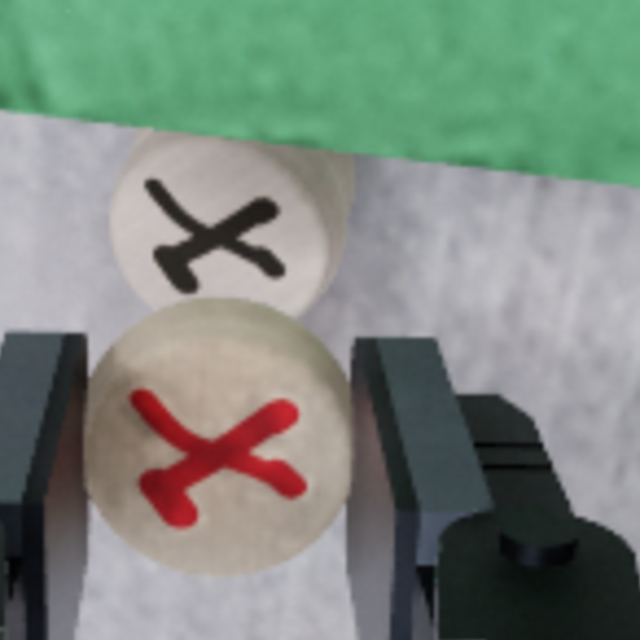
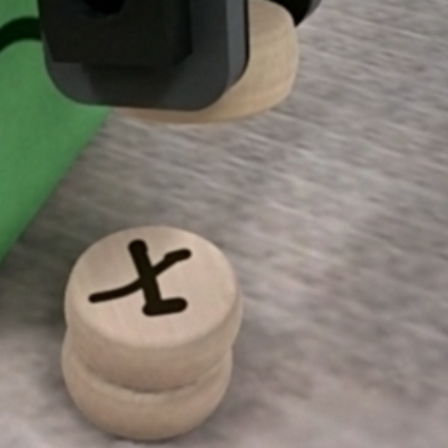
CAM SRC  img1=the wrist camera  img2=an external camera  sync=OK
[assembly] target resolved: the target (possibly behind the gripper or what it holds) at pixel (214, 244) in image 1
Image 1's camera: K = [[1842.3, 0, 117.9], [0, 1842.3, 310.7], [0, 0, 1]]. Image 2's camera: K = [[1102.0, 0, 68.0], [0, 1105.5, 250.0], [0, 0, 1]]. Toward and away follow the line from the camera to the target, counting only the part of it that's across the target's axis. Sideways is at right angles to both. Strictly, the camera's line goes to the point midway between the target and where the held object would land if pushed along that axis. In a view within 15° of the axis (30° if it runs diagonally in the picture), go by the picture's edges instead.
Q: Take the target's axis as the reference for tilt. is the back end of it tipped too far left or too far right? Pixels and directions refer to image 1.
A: right
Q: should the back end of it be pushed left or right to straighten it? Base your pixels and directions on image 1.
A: left
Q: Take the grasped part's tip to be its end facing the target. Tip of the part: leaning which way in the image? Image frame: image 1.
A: Left
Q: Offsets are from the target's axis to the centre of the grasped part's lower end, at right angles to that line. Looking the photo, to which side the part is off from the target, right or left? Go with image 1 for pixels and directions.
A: Right
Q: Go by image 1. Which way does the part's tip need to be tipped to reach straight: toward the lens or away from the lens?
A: Toward the lens, by 14°.
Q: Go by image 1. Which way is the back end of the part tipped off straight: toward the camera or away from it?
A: The back end is tipped toward the camera.
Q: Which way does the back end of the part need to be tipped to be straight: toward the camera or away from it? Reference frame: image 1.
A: The back end needs to be tipped away from the camera.
